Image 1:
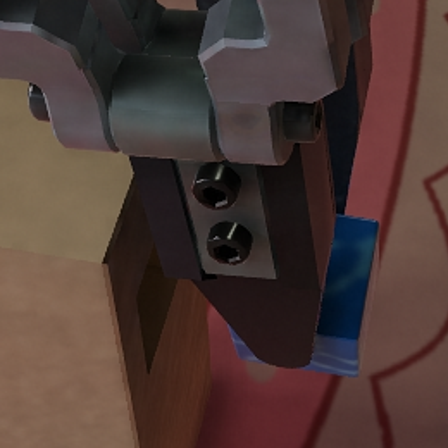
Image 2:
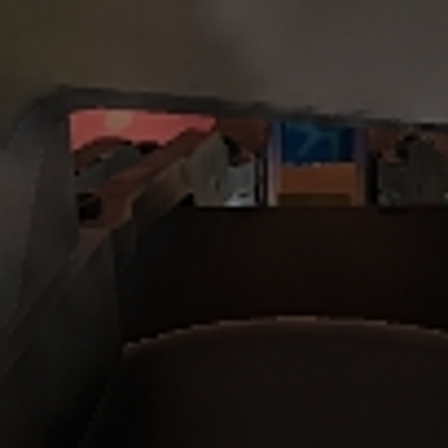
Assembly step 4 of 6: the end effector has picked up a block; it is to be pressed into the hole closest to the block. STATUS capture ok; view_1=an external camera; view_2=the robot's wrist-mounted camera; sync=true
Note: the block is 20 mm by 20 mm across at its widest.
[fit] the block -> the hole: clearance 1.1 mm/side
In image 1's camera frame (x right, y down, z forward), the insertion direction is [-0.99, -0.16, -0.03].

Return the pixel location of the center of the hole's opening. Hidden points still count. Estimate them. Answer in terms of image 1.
(160, 282)
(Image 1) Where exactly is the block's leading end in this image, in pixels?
(243, 281)
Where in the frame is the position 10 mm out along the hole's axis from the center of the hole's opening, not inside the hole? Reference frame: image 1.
(222, 292)
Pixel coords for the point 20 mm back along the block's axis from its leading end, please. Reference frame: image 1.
(369, 301)
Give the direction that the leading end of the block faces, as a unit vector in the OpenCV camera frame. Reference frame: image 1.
[-0.99, -0.15, -0.01]
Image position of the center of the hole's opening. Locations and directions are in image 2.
(311, 203)
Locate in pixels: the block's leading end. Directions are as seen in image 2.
(312, 157)
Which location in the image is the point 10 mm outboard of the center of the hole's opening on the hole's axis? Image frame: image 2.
(310, 167)
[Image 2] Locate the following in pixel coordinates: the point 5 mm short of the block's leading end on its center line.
(312, 138)
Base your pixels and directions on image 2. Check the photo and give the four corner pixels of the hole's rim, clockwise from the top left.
(272, 193), (349, 193), (354, 214), (268, 214)
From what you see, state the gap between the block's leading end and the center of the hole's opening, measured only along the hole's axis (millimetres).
14 mm
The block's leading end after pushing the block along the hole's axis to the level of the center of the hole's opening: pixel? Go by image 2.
(312, 207)
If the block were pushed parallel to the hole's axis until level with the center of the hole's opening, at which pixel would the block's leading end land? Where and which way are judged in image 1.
(157, 268)
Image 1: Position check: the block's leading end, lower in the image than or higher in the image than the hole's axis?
higher
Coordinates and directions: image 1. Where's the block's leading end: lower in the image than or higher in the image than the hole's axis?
higher
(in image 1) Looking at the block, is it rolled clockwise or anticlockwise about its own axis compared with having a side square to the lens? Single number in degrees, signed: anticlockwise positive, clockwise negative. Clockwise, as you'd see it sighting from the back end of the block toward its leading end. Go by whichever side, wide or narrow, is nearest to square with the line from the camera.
-20
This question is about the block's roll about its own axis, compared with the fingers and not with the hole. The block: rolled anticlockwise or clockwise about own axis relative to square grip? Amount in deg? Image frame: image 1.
anticlockwise, 17°
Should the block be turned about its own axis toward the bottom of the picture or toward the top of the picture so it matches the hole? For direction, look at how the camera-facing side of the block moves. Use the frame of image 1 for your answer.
up
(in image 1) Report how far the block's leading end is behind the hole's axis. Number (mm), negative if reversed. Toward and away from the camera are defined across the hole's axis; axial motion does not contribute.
-4
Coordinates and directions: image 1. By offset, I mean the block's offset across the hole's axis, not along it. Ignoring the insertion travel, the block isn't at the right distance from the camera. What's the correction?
Move it farther from the camera.
